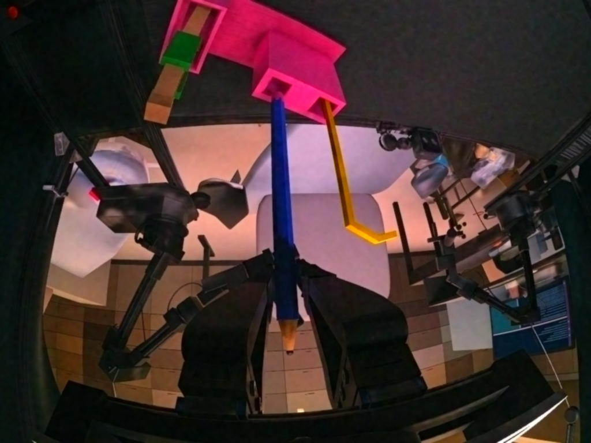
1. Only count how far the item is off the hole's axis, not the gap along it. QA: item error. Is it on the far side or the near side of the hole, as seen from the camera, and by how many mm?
Far side, 1.9 mm
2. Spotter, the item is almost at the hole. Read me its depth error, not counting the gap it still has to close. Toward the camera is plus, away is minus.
-1.9 mm
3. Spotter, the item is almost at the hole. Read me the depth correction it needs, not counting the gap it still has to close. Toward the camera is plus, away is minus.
+1.9 mm
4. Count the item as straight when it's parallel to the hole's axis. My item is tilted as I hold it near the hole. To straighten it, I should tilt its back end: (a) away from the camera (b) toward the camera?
a
